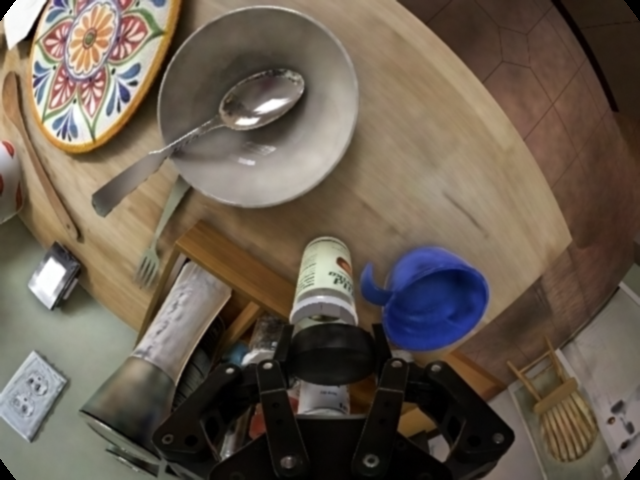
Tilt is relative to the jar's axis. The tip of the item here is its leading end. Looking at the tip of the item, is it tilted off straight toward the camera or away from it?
Toward
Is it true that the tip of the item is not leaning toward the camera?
No
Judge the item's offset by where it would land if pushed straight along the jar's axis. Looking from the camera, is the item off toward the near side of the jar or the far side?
Near side
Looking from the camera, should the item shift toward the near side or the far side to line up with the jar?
Far side
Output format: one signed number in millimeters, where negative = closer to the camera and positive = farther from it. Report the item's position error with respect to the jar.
-6.6
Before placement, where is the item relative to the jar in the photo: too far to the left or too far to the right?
It's too far to the right.
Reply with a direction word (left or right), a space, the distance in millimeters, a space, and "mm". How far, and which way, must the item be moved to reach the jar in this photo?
left 6.4 mm
